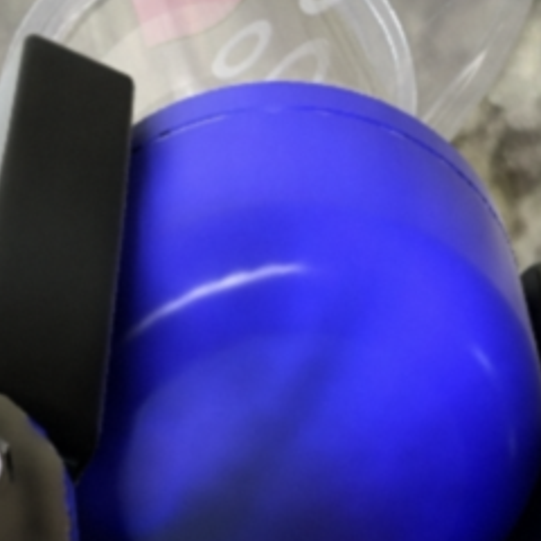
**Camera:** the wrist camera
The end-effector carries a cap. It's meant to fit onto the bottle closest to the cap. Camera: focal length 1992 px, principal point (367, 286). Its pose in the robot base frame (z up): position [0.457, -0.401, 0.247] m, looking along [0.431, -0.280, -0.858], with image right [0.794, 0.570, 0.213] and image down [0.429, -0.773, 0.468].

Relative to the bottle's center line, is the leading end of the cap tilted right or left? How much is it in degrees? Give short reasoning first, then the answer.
Leading end at (277, 299)
20 mm back along its center line: (293, 475)
If it were straight, that would be at (339, 470)
The difference has a component of 45.3 px left
At about 18.09 px/mm, that's 45.3 / 18.09 = 2.5 mm
Its back end leans asin(2.5 / 20) = 7° that way, so its leading end points right
Answer: right, 7 deg
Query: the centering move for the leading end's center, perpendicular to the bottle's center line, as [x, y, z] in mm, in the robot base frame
[-0.3, 0.3, 0.0]
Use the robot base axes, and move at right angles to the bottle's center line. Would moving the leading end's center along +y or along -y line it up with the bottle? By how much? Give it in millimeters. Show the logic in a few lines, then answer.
Move right ≈ 0.0 mm, along [0.62, 0.79, 0.00]
Move farther from the camera ≈ -0.4 mm, along [0.79, -0.62, 0.00]
y: 0.0 × 0.79 + -0.4 × -0.62 = 0.2 mm
Answer: +y, 0.2 mm
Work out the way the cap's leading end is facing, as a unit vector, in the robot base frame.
[0.10, 0.08, -0.99]
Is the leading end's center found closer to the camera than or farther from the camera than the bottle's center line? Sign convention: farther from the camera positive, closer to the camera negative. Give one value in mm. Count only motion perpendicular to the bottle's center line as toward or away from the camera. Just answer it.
0.4
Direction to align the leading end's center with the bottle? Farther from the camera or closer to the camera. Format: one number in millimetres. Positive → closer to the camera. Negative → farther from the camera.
0.4
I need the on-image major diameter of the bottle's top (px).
376 px
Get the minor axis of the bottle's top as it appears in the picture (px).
328 px
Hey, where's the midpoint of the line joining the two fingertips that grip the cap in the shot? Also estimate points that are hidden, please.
(274, 287)
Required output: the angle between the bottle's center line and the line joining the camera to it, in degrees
29 deg
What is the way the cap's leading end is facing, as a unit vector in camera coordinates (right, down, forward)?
[-0.08, -0.48, 0.87]
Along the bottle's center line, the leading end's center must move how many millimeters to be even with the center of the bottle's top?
7.3 mm
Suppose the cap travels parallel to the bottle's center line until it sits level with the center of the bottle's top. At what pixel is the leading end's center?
(258, 248)
